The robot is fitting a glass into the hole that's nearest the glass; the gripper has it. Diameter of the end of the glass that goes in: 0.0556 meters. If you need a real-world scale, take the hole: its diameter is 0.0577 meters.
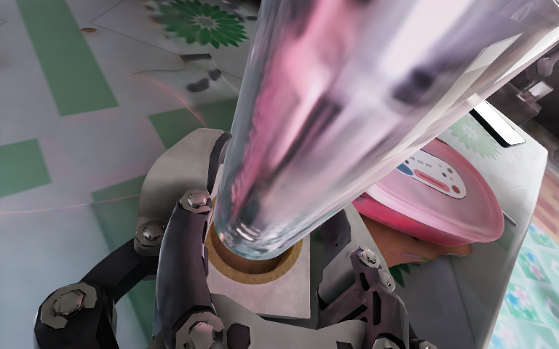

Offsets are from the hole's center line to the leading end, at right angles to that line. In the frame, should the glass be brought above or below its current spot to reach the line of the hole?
Below
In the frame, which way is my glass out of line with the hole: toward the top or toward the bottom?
top
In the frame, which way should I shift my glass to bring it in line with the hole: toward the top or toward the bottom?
bottom
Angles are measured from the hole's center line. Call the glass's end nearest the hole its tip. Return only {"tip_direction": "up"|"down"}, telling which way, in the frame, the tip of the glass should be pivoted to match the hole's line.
{"tip_direction": "up"}
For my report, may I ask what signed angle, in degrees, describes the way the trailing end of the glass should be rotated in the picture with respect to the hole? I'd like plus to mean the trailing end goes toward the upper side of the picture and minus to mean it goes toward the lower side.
-8°
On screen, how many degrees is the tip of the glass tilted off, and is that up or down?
8°, down
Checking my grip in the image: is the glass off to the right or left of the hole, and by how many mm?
Left, 2 mm
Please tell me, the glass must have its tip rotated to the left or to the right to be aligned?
To the right.
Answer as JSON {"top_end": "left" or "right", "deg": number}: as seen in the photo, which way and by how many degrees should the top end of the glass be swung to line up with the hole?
{"top_end": "left", "deg": 5}
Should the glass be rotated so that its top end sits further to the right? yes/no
no
